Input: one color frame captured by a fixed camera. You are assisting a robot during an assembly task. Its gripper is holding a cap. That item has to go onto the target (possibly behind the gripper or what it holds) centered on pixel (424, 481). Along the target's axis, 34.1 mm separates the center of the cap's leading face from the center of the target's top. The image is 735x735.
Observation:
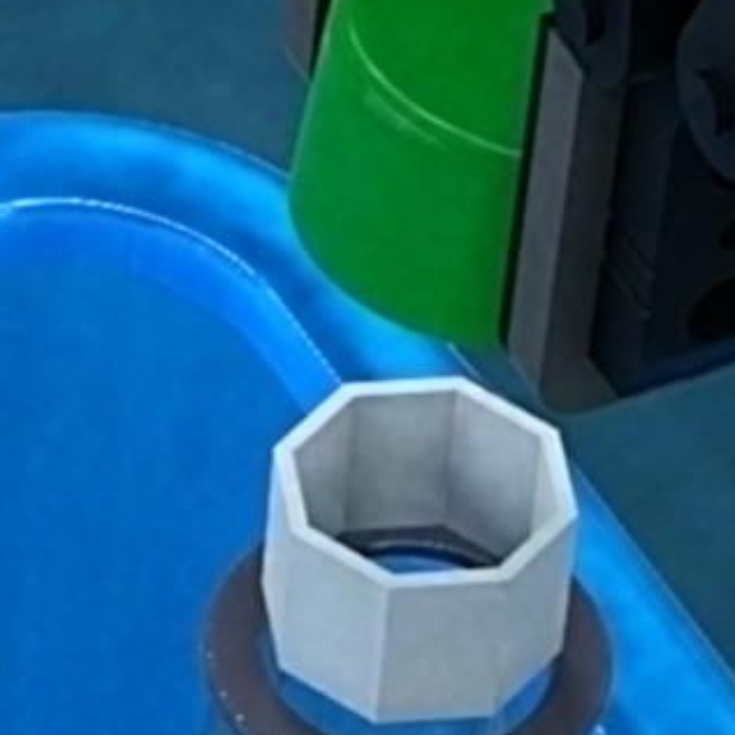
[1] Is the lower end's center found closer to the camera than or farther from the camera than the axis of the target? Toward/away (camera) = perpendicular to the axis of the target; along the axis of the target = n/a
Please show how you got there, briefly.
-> Lower end at [479, 223], target at [424, 481]
Gap along the axis ≈ 34.1 mm
Pushed straight on, it lands at [447, 528]
Its miss has a component of 44.9 px closer to the camera
Scale that way ≈ 8.7 px/mm
Offset = 44.9 / 8.7 = 5.2 mm
Answer: Closer
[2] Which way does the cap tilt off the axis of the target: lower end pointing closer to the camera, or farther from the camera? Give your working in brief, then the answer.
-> If it were straight, the cap would be seen about 47° from end-on
It's seen about 51° from end-on
Its tail end leans 51 - 47 = 4° farther from the camera, so its lower end points closer to the camera
Answer: Closer
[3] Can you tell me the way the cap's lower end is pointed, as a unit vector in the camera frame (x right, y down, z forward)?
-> [-0.14, 0.74, 0.66]
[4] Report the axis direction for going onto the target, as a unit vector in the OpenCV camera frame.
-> [-0.02, 0.70, 0.71]
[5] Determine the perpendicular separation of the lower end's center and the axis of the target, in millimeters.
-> 5.6 mm
